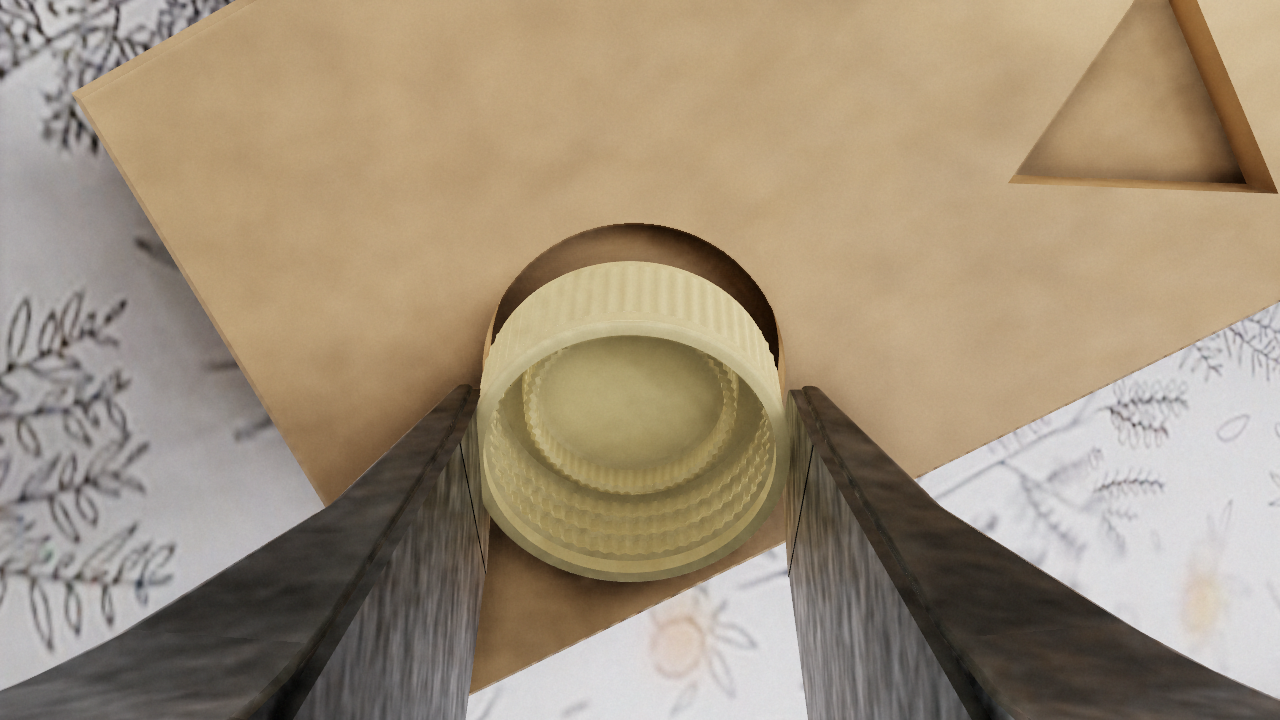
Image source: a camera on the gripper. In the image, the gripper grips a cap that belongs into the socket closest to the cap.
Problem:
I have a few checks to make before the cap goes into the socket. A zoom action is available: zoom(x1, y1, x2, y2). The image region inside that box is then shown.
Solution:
zoom(290, 120, 820, 650)
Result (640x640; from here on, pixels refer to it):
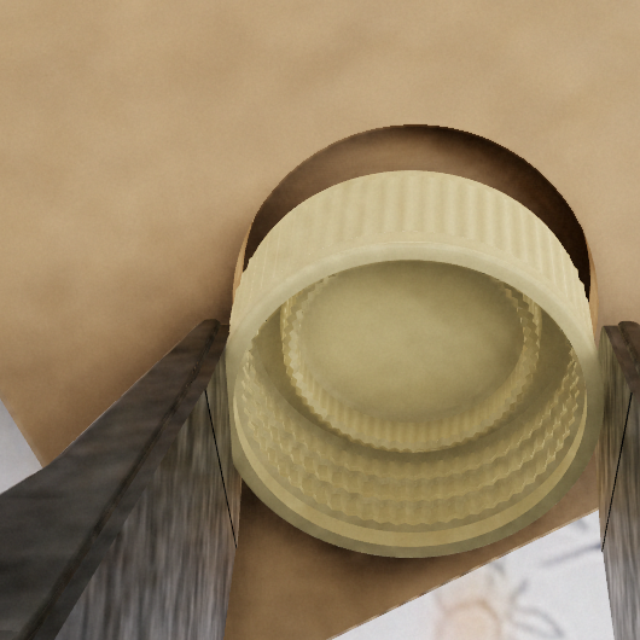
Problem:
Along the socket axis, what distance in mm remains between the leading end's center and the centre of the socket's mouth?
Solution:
Can't tell exactly when looking along the axis: about 0 to 11 mm. A look from the side would settle it.
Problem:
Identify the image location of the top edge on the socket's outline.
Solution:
x=415, y=124
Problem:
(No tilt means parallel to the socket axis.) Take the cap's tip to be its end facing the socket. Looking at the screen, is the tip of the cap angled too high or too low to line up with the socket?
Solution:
Too high
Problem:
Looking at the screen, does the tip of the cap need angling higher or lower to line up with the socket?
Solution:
Lower
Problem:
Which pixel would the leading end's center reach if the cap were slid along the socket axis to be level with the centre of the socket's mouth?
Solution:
x=411, y=303
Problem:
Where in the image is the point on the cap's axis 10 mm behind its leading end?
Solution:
x=410, y=385
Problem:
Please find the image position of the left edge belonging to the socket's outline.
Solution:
x=232, y=305
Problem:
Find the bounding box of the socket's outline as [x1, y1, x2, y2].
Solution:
[232, 124, 598, 478]
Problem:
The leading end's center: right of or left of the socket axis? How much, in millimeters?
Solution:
0.3 mm left
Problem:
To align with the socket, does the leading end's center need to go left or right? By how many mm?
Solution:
0.3 mm right
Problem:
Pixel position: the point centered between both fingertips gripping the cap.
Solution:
x=411, y=298
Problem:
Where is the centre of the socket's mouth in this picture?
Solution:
x=415, y=306
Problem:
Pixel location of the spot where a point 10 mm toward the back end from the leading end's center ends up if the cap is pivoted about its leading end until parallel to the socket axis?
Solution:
x=409, y=349
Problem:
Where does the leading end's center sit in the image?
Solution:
x=411, y=317
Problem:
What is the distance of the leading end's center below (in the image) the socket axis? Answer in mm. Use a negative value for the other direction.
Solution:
-0.2
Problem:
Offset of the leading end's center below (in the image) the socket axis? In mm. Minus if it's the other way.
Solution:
-0.2
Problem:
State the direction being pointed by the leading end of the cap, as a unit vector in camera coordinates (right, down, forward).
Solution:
[0.00, -0.53, 0.85]
